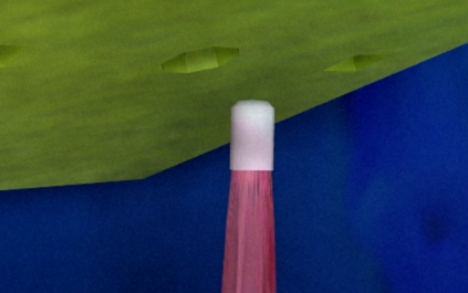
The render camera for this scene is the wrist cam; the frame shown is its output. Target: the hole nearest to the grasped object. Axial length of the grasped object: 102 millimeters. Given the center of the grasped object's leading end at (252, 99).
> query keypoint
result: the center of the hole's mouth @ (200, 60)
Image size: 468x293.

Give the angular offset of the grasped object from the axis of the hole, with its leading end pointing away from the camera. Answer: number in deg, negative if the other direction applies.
-10

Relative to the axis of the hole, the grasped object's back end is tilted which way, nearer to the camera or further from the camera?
Further

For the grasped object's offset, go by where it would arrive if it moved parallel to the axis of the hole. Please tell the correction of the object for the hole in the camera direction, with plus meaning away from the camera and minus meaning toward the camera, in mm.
-2 mm

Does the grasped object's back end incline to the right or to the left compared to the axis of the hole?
Left

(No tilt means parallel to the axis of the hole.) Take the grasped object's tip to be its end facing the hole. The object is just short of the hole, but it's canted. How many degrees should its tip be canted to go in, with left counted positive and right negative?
+13°

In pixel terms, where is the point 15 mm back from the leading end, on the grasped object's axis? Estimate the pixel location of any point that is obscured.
(250, 226)

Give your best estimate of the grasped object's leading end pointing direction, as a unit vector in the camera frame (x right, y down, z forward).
[0.02, -1.00, 0.01]

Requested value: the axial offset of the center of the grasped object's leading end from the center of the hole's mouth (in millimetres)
5

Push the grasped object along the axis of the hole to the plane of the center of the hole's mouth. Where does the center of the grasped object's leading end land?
(243, 56)

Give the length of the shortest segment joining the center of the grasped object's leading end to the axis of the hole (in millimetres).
6
